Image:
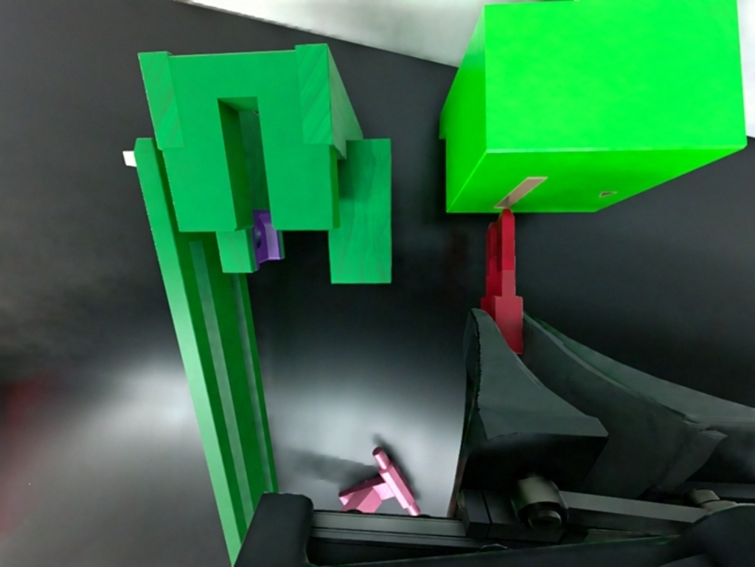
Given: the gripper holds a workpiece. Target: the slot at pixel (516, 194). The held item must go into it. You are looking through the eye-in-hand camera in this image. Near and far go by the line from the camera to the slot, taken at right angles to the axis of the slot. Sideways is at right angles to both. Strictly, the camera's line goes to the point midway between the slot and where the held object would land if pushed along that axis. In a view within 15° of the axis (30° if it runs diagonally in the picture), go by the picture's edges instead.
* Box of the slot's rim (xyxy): [495, 179, 544, 206]
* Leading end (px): [498, 217]
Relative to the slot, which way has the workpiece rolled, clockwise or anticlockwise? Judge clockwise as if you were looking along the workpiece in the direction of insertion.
Anticlockwise
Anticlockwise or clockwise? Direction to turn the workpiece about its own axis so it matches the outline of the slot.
Clockwise
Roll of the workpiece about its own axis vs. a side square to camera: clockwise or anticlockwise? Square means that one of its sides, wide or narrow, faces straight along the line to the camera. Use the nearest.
Clockwise
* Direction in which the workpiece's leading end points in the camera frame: [0.02, -1.00, 0.07]
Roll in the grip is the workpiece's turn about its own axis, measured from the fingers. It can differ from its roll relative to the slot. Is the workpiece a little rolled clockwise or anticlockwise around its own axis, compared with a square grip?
Anticlockwise
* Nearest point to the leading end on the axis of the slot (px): [516, 202]
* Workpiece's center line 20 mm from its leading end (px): [499, 261]
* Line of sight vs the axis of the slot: 71°
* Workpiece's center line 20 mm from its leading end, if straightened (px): [499, 261]
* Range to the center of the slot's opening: 12.0 cm
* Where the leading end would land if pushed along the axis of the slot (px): [498, 210]
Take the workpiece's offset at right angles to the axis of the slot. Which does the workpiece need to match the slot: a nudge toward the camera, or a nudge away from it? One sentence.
It needs a nudge toward the camera.
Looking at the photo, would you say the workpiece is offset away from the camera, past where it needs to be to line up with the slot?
Yes
